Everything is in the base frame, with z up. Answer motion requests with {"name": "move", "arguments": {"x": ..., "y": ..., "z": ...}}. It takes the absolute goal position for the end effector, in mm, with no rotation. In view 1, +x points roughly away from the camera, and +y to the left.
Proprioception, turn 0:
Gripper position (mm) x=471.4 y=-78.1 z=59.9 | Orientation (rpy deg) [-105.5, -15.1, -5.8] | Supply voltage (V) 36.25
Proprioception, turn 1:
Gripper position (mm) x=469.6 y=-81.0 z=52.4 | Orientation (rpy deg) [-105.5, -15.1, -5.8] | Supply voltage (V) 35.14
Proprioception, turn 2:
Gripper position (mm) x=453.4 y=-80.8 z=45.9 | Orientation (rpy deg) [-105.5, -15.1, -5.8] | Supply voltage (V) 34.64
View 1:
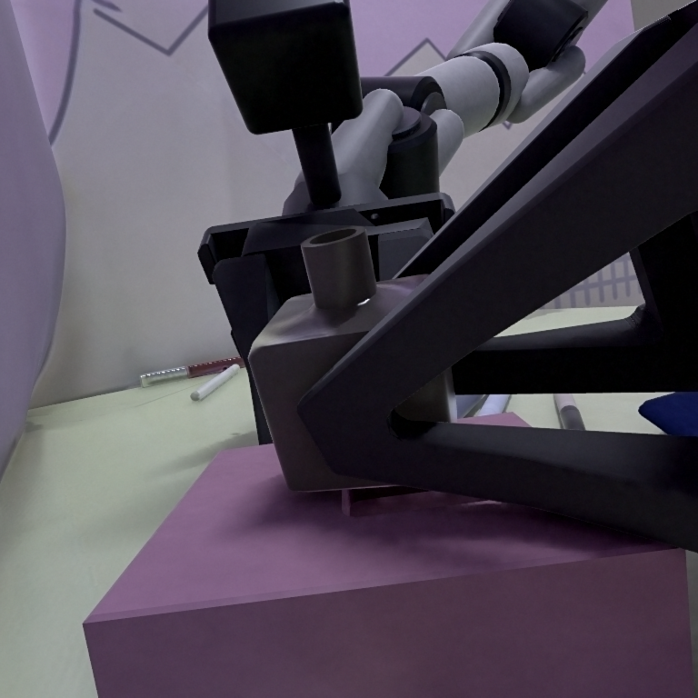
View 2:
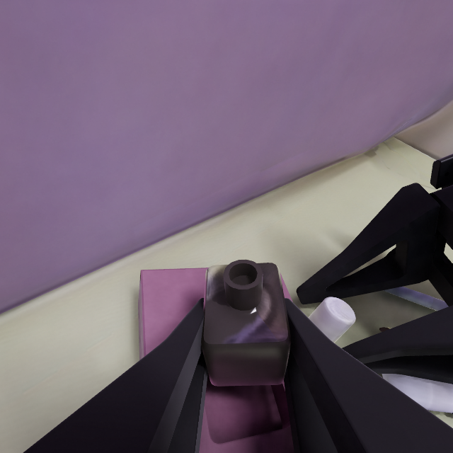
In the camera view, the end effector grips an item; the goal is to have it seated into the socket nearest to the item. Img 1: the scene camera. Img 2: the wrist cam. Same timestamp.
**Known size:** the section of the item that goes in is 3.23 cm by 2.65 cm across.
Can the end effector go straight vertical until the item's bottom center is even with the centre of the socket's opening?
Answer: {"name": "move", "arguments": {"x": 453.4, "y": -80.8, "z": 41.0}}
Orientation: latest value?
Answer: [-105.5, -15.1, -5.8]
